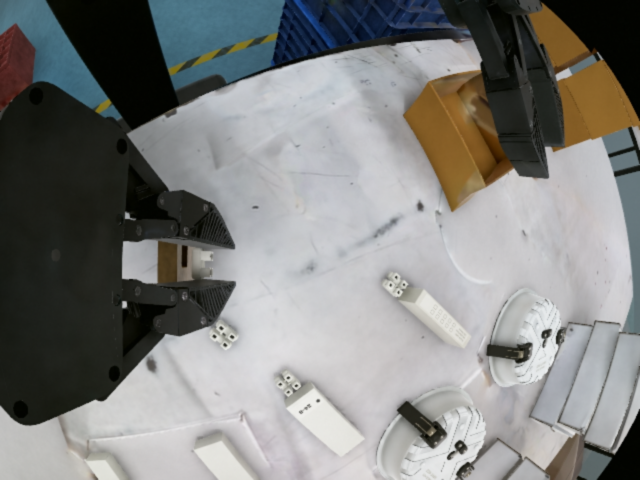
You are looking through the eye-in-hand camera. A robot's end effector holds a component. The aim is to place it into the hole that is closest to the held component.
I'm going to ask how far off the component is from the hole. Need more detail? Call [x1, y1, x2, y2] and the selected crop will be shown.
[140, 210, 240, 310]
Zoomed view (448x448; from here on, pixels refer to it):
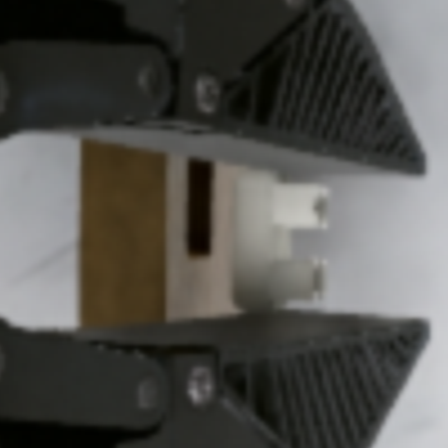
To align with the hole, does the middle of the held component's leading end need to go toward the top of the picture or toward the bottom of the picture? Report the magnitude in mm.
up, 9 mm
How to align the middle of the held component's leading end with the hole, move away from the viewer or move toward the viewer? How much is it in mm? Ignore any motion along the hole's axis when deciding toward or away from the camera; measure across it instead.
Unclear from this view: somewhere between 8 mm toward and 6 mm away. A closer look or another angle would help.
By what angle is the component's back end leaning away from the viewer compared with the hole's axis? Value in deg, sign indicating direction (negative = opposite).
0
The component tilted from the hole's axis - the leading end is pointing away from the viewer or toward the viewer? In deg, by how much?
0°
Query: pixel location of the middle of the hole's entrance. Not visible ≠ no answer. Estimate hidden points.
[200, 182]
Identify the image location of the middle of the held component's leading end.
[239, 240]
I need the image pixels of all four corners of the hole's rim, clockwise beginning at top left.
[189, 99], [215, 112], [212, 257], [185, 258]
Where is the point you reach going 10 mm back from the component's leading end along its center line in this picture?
[297, 242]
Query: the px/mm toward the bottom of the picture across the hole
6.0
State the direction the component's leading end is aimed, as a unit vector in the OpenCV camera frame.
[-0.97, -0.03, -0.25]
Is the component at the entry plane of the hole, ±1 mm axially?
no
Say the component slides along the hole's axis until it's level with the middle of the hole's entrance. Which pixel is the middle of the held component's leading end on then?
[195, 239]
